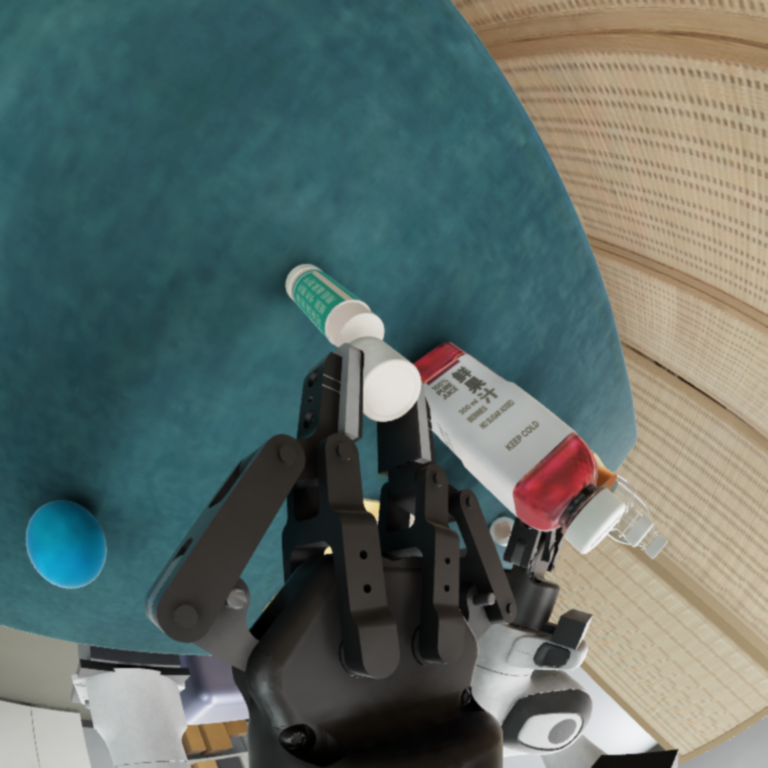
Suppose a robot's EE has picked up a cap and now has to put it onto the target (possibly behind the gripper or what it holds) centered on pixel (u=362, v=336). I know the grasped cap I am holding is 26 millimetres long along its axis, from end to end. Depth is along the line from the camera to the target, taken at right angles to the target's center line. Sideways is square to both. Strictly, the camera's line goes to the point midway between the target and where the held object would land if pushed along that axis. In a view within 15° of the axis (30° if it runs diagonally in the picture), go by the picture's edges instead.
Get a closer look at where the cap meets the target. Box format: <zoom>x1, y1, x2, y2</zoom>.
<zoom>270, 270, 430, 430</zoom>
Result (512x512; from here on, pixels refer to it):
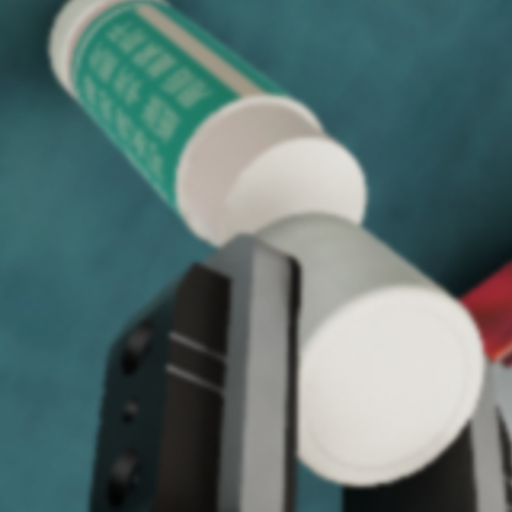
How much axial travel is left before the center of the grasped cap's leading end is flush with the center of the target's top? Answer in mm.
12.4 mm
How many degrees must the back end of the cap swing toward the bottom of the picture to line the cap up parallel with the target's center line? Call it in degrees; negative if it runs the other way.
+0.9
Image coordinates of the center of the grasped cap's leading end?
(302, 303)
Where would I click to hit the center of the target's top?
(296, 213)
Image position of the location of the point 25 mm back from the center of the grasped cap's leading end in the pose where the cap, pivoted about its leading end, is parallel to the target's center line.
(398, 404)
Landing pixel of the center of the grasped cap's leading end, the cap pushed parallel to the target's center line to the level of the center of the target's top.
(262, 262)
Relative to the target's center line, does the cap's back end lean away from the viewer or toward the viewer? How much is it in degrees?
Toward, 7.5°
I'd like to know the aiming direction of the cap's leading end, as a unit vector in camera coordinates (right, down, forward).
[-0.42, -0.42, 0.81]
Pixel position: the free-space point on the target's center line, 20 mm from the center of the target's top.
(367, 278)
